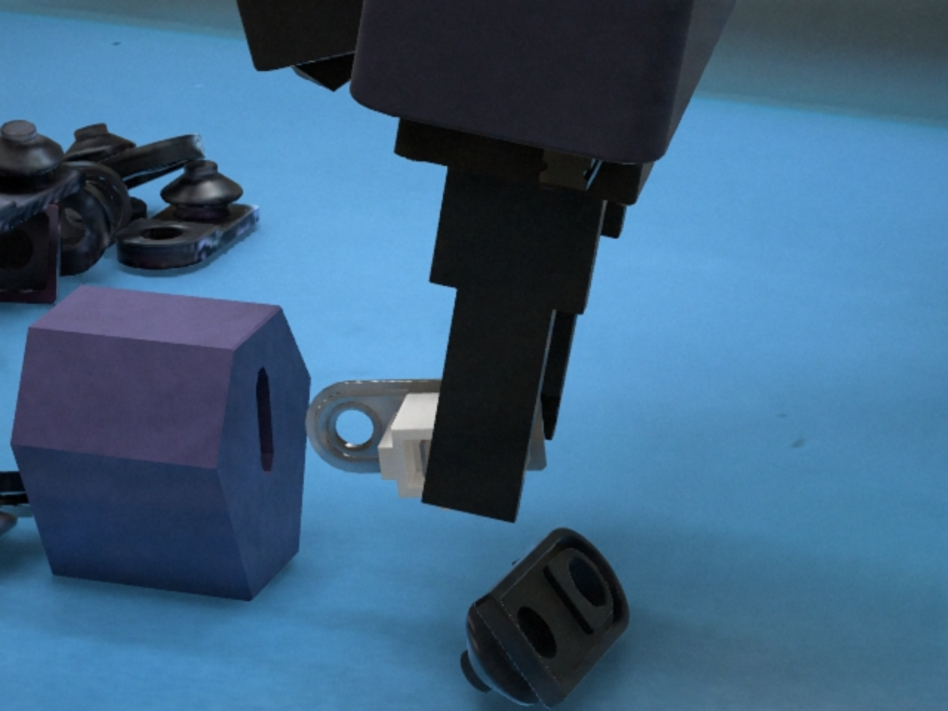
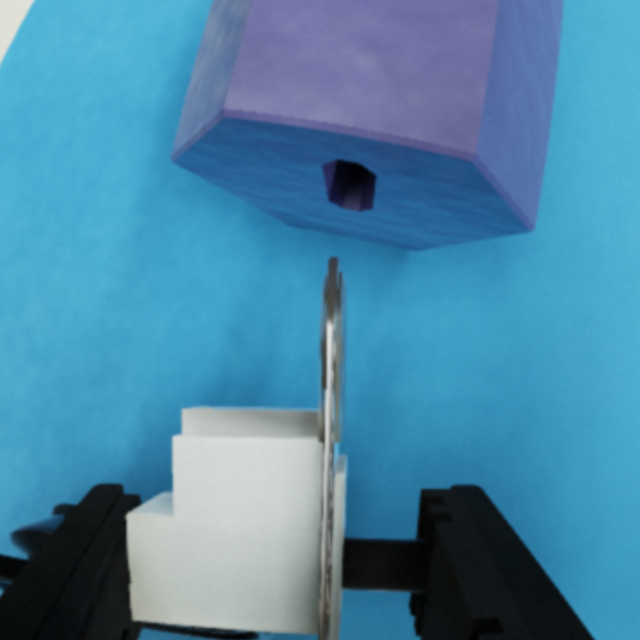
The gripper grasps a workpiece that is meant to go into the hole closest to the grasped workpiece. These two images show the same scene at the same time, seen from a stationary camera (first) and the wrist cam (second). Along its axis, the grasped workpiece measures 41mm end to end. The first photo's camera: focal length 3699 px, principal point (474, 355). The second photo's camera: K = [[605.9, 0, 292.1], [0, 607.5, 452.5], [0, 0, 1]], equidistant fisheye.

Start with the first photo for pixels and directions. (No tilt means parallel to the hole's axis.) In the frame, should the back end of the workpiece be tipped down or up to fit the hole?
down
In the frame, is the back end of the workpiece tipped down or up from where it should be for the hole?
up
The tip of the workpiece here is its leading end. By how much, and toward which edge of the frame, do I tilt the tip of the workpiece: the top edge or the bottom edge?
8° toward the top edge
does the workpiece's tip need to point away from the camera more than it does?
yes
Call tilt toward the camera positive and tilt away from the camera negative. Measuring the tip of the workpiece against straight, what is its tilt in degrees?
+9°
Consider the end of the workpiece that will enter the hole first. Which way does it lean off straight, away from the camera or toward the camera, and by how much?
Toward the camera, 9°
